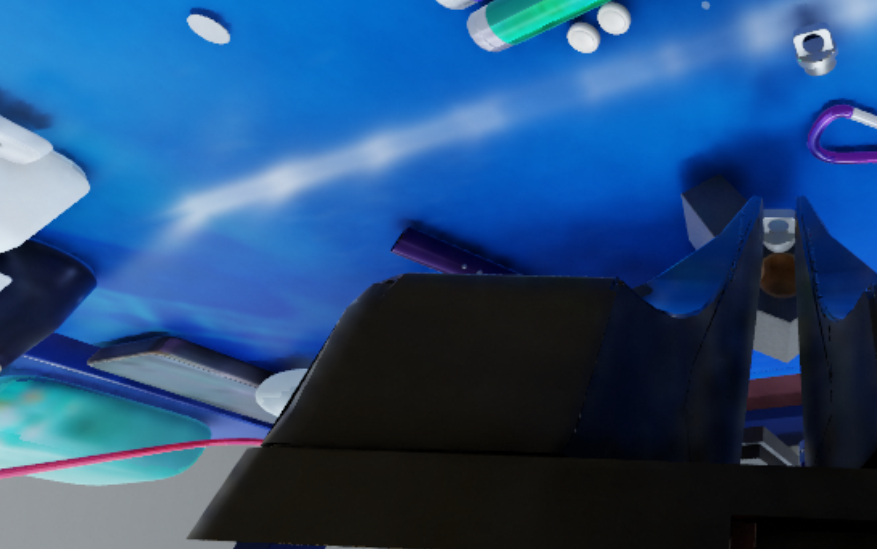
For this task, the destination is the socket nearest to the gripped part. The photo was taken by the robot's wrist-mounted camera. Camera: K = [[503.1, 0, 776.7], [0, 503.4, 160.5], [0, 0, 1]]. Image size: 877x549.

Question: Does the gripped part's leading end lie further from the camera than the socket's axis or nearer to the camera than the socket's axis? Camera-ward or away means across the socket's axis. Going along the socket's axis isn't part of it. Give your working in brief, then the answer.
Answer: Leading end at (778, 240), socket at (782, 274)
Gap along the axis ≈ 13.4 mm
Pushed straight in, it lands at (777, 263)
Its miss has a component of 10.7 px further from the camera
Scale that way ≈ 2.59 px/mm
Offset = 10.7 / 2.59 = 4.1 mm
=> Further

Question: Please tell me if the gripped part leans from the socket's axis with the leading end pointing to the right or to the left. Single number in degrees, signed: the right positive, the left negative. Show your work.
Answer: Leading end at (778, 240)
10 mm back along its center line: (778, 220)
If it were straight, that would be at (779, 221)
The difference has a component of 1.2 px to the left
At about 3.29 px/mm, that's 1.2 / 3.29 = 0.4 mm
Its back end leans asin(0.4 / 10) = 2° that way, so its leading end points to the right
=> 2
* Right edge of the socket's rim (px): (805, 275)
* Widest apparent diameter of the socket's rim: 46 px
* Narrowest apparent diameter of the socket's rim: 40 px
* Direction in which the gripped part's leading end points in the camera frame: [0.01, 0.71, 0.71]
